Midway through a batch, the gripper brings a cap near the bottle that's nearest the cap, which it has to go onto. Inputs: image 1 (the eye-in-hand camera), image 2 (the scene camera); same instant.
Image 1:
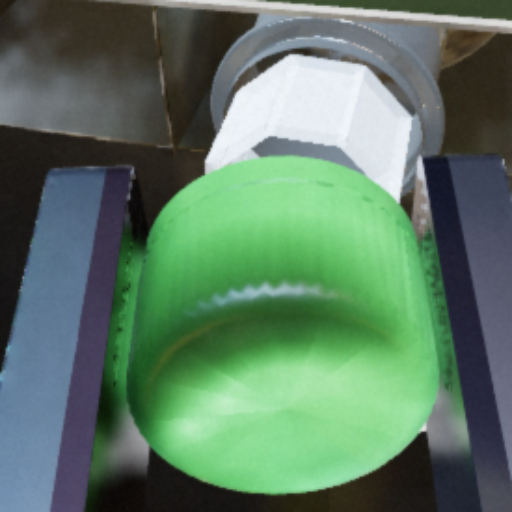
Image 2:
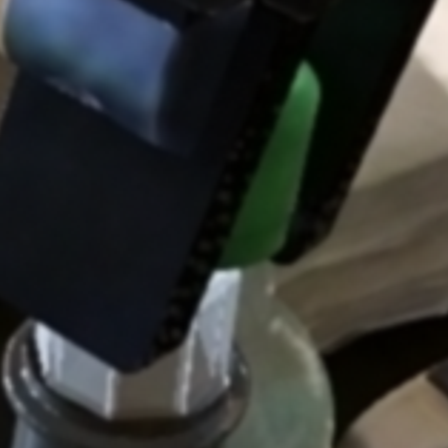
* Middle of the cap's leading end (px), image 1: x=283, y=264
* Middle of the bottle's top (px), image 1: x=299, y=208
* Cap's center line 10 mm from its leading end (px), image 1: x=284, y=343
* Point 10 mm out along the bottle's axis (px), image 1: x=278, y=278
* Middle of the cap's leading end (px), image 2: x=157, y=211
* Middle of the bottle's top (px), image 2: x=140, y=256
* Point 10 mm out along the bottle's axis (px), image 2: x=148, y=175
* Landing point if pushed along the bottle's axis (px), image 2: x=151, y=263
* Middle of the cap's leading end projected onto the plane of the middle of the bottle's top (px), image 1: x=297, y=220
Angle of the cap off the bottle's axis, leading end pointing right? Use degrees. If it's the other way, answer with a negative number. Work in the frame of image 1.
-12
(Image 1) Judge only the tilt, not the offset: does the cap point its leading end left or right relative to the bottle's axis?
Left
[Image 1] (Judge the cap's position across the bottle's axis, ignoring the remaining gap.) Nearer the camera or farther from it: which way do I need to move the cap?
Nearer the camera.
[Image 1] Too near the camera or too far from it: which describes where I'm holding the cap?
Too far from it.
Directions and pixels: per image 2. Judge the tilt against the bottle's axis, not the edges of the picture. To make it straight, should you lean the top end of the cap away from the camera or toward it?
toward
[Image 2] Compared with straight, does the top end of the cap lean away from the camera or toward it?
away
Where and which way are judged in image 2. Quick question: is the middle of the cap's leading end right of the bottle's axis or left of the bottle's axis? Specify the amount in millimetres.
1 mm right
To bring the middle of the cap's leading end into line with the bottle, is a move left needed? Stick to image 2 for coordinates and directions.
Yes
